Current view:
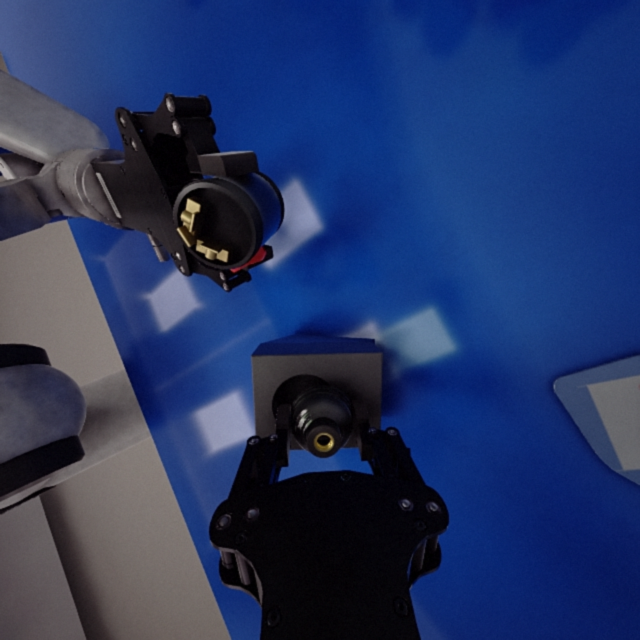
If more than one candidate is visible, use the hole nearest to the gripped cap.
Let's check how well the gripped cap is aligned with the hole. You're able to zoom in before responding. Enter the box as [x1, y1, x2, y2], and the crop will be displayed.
[240, 340, 410, 510]
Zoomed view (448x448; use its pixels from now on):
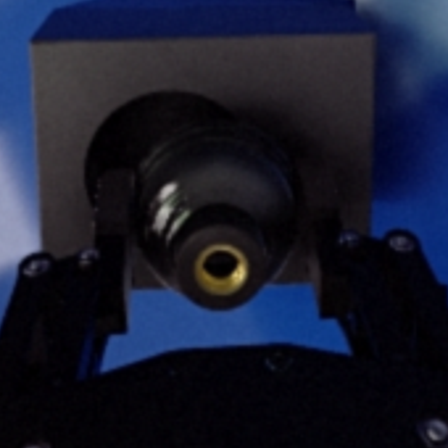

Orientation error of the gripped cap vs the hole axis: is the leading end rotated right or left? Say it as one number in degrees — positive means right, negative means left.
0

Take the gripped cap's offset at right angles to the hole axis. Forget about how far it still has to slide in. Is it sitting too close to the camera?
No

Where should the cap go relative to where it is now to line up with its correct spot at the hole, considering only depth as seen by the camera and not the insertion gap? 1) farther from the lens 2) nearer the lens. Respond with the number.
2

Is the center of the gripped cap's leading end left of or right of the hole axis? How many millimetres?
10.9 mm right

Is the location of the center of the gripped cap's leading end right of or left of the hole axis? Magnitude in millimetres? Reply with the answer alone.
10.9 mm right
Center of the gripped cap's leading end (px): (214, 196)
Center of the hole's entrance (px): (171, 173)
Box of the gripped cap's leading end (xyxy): [132, 117, 296, 272]
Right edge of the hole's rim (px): (257, 170)
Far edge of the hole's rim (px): (173, 252)
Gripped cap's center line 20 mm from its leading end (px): (218, 240)
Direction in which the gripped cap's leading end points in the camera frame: [-0.04, -0.12, 0.99]
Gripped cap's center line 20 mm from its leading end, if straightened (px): (218, 242)
